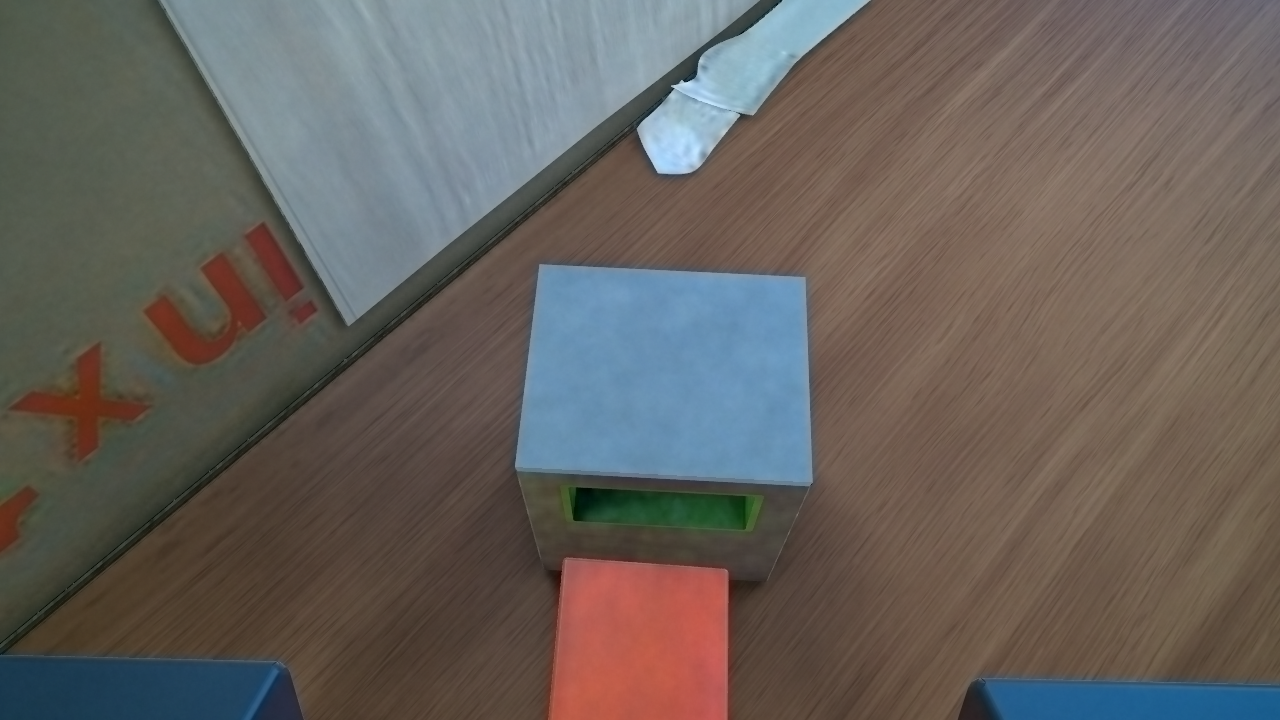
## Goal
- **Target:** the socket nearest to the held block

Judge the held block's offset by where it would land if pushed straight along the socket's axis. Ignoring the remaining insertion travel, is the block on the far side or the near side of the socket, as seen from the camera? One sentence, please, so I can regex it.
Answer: It is on the near side.

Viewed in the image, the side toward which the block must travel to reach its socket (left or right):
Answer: Right
